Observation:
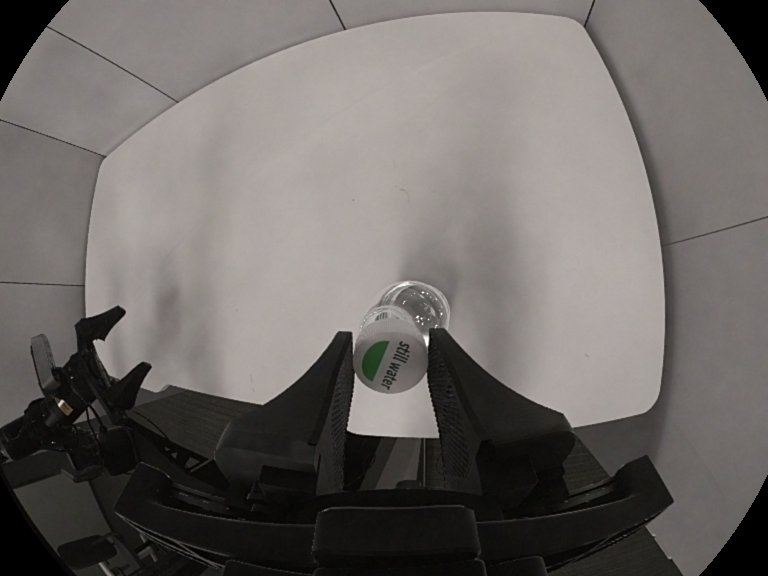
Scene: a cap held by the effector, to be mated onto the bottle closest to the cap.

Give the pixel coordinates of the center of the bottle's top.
(383, 334)

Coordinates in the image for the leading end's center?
(390, 350)

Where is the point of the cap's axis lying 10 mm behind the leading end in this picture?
(390, 362)

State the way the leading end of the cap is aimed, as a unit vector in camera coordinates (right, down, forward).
[0.02, -0.31, 0.95]

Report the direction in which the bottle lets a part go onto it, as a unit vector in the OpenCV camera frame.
[0.23, 0.03, 0.97]

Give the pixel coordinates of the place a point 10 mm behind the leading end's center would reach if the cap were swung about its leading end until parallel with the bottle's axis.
(385, 354)

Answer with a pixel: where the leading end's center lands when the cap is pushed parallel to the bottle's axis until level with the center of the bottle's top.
(395, 346)

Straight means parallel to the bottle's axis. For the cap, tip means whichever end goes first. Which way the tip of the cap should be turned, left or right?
It should be turned to the right.

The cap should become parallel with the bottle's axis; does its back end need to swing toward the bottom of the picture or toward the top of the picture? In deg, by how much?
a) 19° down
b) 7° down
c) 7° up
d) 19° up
d

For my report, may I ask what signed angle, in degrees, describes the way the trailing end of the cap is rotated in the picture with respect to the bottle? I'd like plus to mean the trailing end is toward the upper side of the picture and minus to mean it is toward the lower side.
-19°

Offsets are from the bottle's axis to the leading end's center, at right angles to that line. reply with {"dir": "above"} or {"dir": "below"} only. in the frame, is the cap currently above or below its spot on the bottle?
{"dir": "below"}

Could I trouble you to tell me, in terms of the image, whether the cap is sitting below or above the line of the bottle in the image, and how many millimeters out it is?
Below, 5.3 mm

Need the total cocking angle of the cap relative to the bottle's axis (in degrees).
23
